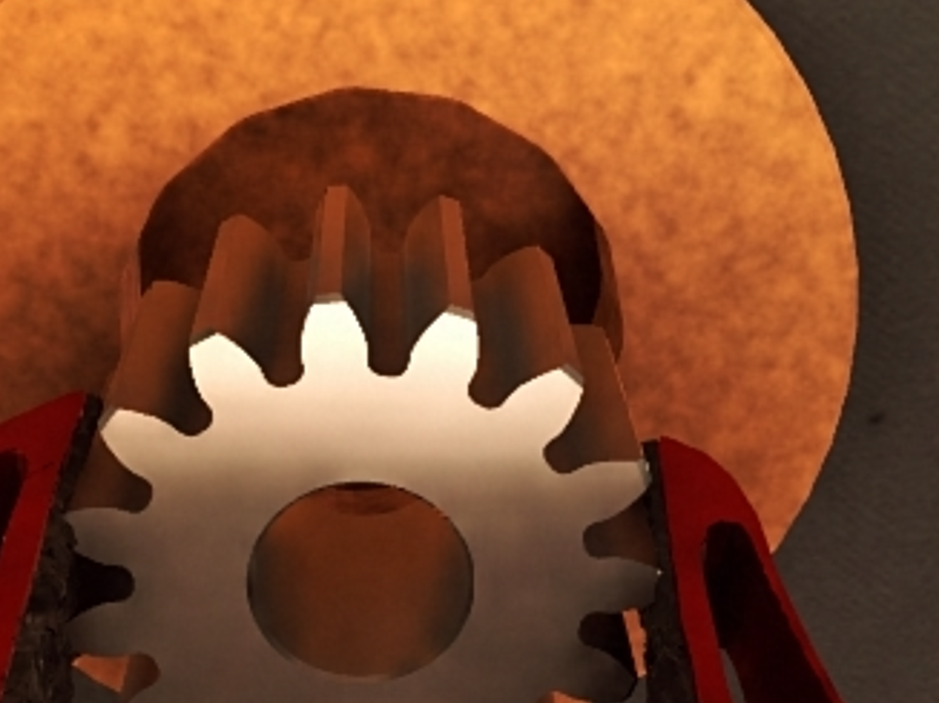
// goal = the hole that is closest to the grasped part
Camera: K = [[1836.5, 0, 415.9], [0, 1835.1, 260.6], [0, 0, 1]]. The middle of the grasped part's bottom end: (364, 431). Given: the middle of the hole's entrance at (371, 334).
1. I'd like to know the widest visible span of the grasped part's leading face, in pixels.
514 px
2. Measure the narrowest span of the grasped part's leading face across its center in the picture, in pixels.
469 px
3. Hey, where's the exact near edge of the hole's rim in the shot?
(367, 86)
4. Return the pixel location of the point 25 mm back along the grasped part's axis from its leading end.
(360, 581)
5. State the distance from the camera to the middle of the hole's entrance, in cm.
16.2 cm
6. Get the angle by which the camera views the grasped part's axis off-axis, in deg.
24 degrees
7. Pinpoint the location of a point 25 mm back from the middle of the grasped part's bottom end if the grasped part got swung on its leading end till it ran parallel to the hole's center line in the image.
(365, 574)
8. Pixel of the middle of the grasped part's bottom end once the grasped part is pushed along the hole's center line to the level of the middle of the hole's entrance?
(363, 369)
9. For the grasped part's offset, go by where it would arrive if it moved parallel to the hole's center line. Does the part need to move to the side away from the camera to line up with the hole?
No
